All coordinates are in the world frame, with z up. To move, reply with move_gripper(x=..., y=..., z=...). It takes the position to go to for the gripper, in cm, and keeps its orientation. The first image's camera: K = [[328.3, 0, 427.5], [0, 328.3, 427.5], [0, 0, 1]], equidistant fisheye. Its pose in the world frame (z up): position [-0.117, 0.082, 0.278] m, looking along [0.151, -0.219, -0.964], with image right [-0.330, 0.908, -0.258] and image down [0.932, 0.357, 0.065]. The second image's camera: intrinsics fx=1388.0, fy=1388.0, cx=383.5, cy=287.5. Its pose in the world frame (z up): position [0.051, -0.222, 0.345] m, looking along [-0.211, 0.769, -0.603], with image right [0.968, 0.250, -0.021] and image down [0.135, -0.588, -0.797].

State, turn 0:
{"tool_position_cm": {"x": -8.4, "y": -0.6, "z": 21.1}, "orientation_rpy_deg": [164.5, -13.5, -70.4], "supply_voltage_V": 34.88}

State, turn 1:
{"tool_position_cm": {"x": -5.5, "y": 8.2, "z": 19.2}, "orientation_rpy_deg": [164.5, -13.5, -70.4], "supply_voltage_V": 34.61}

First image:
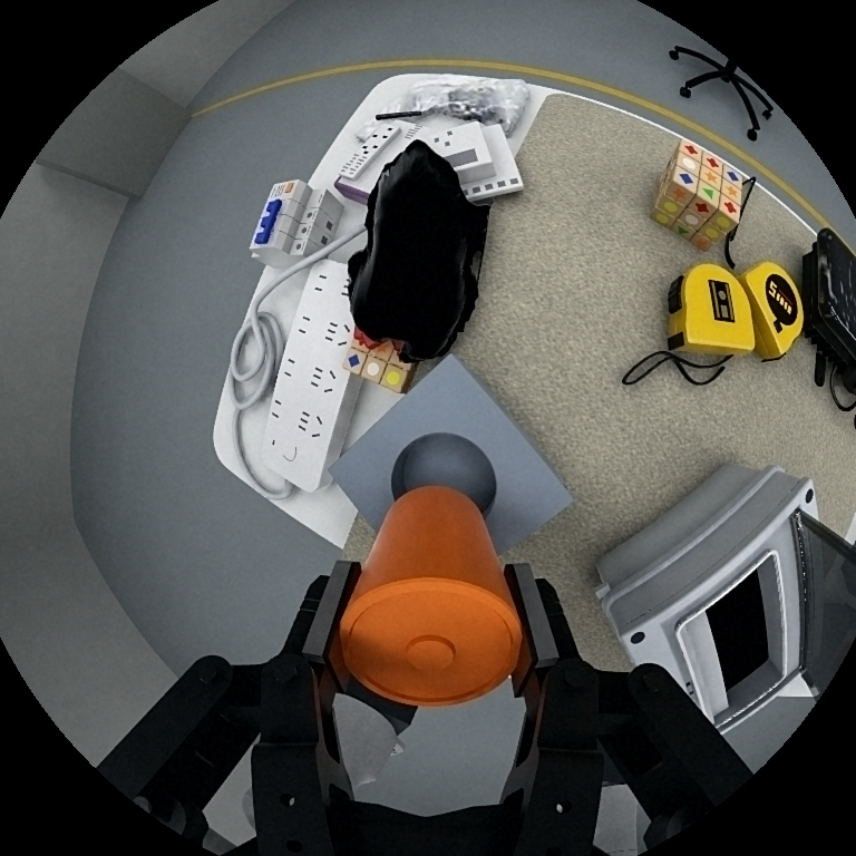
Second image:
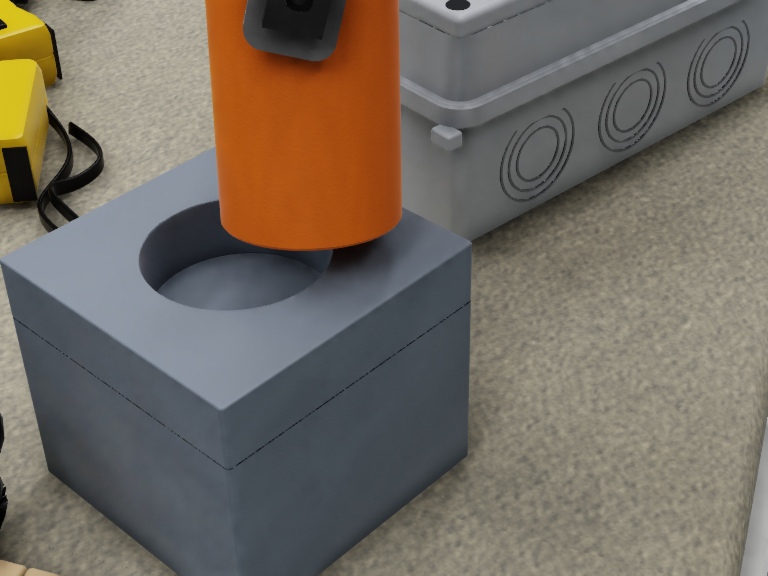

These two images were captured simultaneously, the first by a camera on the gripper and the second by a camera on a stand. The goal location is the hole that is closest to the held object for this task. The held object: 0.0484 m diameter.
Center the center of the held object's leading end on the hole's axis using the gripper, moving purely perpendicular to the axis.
move_gripper(x=-7.5, y=7.6, z=19.2)
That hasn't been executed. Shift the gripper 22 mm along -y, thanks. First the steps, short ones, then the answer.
Now at {"x": -5.5, "y": 8.2, "z": 19.2}
Move by {"x": 0.0, "y": -2.2, "z": 0.0}
x: -5.5 + 0.0 = -5.5
y: 8.2 - 2.2 = 6.0
z: 19.2 + 0.0 = 19.2
Answer: move_gripper(x=-5.5, y=6.0, z=19.2)
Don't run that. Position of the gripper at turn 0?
{"x": -8.4, "y": -0.6, "z": 21.1}
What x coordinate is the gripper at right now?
-5.5 cm
